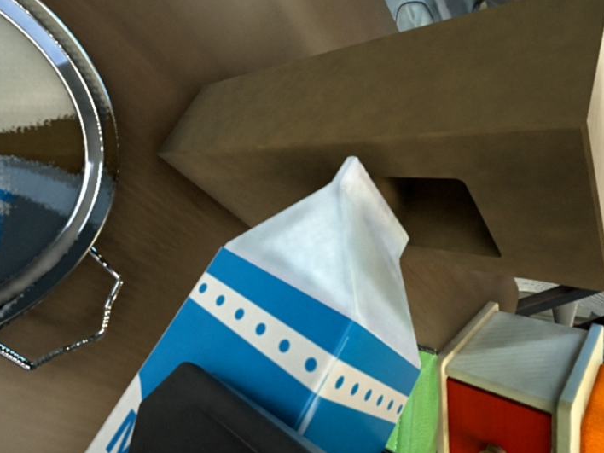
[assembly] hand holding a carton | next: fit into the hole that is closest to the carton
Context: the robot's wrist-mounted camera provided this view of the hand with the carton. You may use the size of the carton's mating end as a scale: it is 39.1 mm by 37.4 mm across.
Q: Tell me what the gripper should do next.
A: Tilt the carton's back end 7.2 degrees right and 6.2 degrees closer to the camera, pivoting on its leading end. Turn it 6.6 degrees counterclockwise, as seen from its back end. Move the carton 10 mm right and 17 mm farther from the camera. Then slide it straight in.
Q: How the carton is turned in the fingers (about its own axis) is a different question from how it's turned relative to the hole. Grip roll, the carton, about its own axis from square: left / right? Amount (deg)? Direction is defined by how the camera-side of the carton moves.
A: right, 7.3 degrees
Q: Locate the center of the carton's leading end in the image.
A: (383, 200)
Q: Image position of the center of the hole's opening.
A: (417, 217)
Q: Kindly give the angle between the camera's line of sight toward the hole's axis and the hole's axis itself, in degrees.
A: 64.3 degrees
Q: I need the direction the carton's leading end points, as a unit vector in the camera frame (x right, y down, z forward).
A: [0.50, -0.83, 0.25]
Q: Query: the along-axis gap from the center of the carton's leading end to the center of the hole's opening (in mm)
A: 7 mm
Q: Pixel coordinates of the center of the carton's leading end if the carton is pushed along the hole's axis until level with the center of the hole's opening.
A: (393, 177)
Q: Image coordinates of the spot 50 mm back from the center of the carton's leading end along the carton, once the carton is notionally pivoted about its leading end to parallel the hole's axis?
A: (299, 407)
